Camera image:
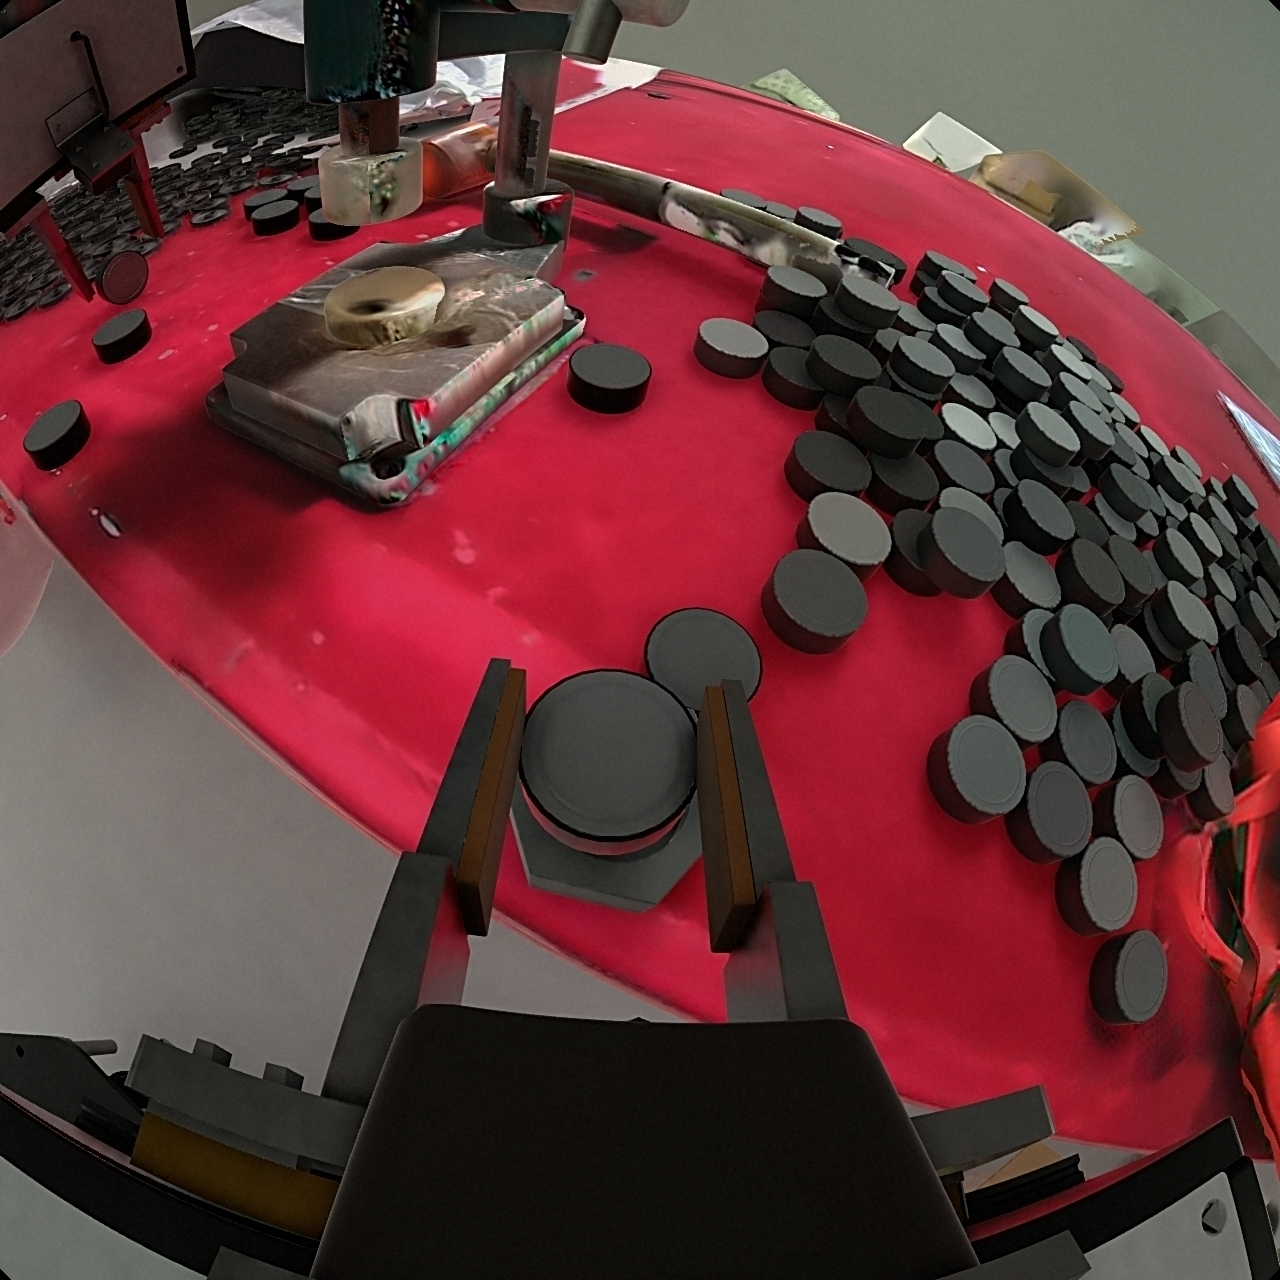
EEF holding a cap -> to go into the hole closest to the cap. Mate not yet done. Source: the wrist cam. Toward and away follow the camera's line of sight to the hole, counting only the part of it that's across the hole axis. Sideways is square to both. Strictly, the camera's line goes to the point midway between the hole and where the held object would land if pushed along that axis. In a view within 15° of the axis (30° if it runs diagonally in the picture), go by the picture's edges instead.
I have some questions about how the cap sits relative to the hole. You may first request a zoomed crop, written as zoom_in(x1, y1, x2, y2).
zoom_in(410, 620, 760, 970)
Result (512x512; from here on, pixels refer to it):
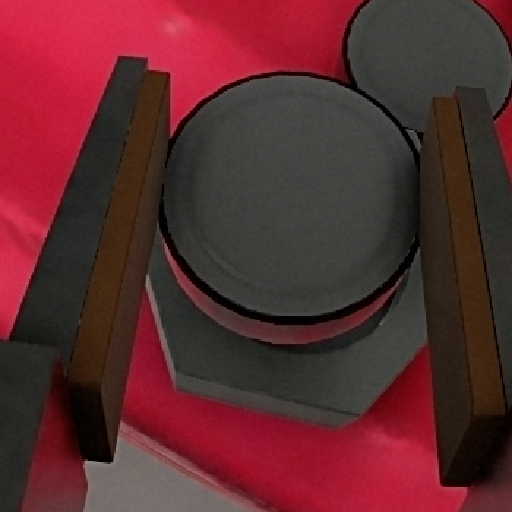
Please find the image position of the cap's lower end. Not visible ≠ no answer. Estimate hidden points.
(287, 225)
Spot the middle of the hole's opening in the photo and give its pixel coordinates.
(304, 245)
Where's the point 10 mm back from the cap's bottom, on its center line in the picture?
(291, 200)
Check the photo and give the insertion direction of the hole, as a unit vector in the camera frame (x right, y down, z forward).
[-0.17, 0.50, 0.85]
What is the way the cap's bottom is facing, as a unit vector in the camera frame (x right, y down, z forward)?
[-0.10, 0.52, 0.85]
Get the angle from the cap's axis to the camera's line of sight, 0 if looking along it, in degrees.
19
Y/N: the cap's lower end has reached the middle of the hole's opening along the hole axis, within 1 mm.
No
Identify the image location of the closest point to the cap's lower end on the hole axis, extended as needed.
(322, 208)
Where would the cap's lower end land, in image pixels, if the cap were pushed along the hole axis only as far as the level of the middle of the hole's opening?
(273, 260)
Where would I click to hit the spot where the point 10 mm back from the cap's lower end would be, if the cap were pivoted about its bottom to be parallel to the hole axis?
(297, 202)
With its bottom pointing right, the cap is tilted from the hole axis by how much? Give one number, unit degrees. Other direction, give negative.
4
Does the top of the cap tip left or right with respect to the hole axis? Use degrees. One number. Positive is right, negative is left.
-4
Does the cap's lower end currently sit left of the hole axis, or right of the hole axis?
Left
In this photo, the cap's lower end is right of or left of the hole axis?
Left
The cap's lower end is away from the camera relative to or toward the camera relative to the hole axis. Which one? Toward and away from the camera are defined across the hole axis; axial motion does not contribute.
Toward
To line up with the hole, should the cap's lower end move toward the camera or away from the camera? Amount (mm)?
4.5 mm away
